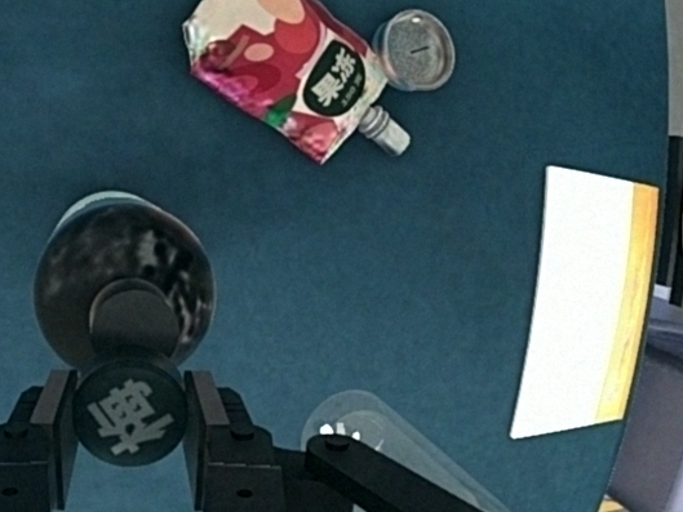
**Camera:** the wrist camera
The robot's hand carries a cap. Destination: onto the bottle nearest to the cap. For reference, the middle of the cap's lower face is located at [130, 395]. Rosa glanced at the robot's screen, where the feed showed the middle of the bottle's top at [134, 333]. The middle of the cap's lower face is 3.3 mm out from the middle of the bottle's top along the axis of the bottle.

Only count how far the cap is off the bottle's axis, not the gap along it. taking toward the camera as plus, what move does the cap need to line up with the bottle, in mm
+16 mm
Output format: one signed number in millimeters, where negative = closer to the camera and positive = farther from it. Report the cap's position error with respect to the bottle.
16
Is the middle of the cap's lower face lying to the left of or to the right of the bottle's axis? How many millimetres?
left, 5 mm
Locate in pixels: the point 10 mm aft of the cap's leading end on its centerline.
[130, 410]
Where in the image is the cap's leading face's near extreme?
[118, 344]
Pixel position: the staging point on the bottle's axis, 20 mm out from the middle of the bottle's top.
[141, 356]
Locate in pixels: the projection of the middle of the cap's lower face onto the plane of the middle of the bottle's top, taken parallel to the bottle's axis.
[129, 390]
